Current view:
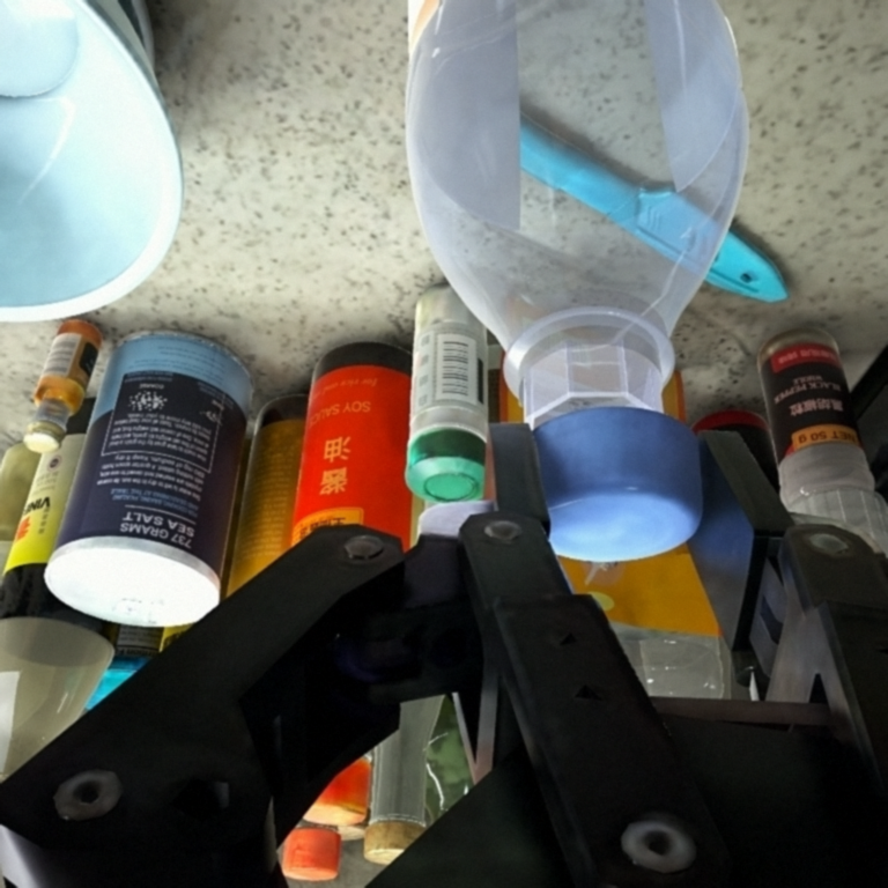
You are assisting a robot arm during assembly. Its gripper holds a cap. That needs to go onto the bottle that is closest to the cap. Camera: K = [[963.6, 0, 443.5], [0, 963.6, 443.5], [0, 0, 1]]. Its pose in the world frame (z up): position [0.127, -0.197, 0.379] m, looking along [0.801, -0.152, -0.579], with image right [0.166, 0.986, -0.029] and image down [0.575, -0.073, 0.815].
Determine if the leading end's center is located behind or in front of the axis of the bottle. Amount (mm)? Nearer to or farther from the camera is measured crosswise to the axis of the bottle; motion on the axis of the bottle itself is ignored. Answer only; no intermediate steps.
2.0 mm in front
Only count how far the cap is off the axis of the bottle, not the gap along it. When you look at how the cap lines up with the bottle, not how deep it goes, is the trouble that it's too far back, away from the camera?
No
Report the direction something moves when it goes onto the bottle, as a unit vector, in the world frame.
[0.00, 0.00, -1.00]
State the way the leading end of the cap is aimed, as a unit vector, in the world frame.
[-0.10, 0.01, -1.00]
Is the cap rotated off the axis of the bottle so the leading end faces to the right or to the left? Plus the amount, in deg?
1° right
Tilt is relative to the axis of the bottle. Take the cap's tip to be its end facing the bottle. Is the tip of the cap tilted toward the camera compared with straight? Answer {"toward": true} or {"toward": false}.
{"toward": true}
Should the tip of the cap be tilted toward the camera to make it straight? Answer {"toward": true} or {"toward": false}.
{"toward": false}
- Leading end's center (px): (607, 452)
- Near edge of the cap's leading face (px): (603, 405)
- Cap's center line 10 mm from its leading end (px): (610, 502)
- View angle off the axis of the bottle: 54°
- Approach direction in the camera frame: [0.03, -0.81, 0.58]
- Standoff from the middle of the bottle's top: 5.8 mm
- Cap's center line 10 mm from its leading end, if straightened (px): (610, 499)
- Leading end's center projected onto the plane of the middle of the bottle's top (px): (604, 426)
